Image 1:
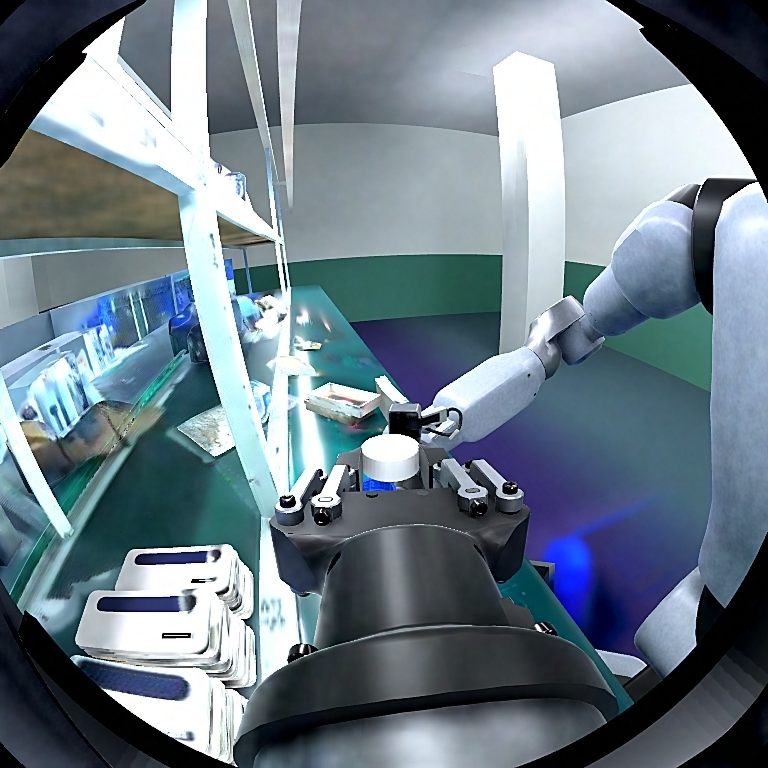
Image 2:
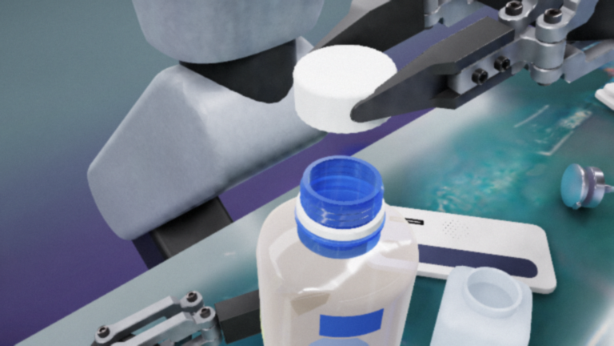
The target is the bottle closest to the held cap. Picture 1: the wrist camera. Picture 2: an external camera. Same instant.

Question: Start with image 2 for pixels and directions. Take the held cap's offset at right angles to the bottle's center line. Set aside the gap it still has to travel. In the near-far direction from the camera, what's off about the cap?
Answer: It's too far from the camera.
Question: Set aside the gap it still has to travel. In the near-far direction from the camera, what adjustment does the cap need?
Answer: Move it nearer the camera.
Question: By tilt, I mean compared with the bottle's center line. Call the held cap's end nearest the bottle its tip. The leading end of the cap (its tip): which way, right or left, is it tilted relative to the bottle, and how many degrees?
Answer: Right, 4°
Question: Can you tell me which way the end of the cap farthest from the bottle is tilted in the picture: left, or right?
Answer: Left
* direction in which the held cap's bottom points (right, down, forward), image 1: [0.03, 0.96, 0.29]
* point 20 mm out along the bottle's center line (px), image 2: (346, 134)
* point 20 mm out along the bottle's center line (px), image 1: (373, 467)
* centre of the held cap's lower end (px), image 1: (390, 466)
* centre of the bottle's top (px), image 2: (342, 178)
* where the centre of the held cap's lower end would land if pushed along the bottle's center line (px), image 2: (340, 157)
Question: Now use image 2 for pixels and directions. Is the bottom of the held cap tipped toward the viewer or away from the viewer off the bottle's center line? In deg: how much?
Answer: 2° away
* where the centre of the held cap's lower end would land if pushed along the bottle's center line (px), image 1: (391, 496)
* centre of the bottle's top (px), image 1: (374, 490)
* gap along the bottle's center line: 24 mm
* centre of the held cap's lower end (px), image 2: (344, 104)
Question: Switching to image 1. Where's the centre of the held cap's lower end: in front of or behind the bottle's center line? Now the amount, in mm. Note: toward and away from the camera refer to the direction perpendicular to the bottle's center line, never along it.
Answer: 7 mm in front
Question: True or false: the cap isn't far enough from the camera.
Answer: True
